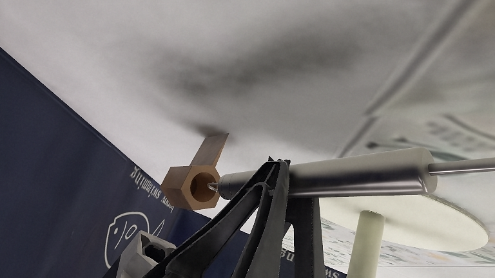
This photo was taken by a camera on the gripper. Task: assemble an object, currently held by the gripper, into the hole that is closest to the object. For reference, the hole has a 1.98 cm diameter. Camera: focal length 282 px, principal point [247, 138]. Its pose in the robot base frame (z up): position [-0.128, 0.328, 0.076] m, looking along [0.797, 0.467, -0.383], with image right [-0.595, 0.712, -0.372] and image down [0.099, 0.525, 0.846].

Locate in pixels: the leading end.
[211, 188]
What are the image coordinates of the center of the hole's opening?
[203, 187]
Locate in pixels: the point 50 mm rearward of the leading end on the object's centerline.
[267, 183]
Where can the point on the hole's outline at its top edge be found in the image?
[205, 172]
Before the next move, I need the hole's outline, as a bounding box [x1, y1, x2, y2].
[190, 172, 216, 202]
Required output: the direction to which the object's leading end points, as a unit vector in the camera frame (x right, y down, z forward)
[-0.65, 0.18, 0.73]
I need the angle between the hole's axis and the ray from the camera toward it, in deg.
28 deg
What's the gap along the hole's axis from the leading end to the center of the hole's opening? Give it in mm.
10 mm
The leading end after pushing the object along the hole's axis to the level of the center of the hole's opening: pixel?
[203, 187]
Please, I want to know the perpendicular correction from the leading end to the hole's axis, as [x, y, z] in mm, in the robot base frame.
[0.0, -0.2, -0.4]
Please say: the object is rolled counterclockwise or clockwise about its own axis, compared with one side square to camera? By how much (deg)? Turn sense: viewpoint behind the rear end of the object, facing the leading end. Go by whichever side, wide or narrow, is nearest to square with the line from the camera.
clockwise, 29 deg
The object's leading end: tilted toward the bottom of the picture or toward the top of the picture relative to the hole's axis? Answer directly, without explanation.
down
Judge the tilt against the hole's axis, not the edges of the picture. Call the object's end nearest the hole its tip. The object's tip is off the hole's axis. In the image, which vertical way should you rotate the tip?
Up
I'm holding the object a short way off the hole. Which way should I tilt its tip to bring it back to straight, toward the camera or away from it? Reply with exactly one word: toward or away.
away
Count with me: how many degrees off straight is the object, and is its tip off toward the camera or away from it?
4 degrees, toward the camera.
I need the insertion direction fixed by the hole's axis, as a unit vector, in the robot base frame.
[1.00, 0.00, 0.00]
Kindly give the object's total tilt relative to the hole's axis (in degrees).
7 deg
